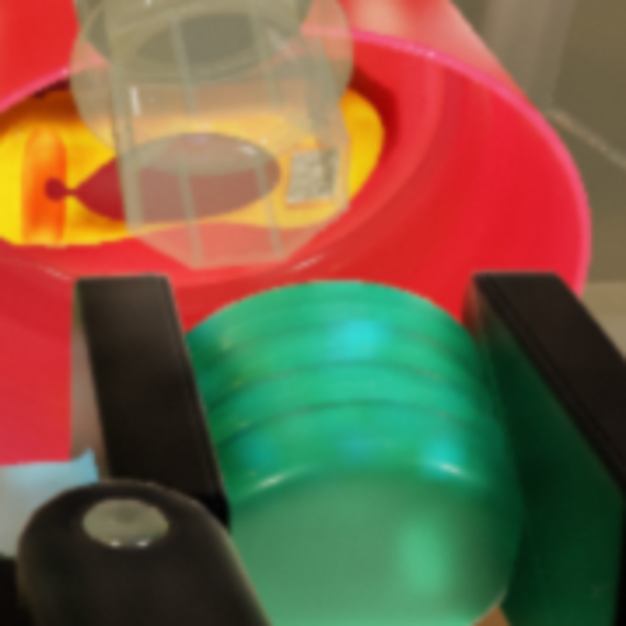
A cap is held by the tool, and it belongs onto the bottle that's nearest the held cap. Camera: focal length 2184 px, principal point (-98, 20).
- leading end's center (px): (310, 390)
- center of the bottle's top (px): (237, 188)
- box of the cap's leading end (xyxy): [142, 272, 481, 498]
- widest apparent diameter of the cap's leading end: 343 px
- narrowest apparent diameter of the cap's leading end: 220 px
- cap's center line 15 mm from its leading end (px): (348, 552)
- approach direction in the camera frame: [-0.03, -0.65, 0.76]
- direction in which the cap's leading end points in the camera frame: [-0.03, -0.64, 0.77]
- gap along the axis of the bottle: 24.0 mm
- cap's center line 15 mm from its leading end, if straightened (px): (348, 554)
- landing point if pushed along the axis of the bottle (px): (260, 171)
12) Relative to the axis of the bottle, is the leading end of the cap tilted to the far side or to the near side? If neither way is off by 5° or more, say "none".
none
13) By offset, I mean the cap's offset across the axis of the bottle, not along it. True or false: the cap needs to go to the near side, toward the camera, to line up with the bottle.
False
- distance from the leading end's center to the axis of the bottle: 2.7 mm
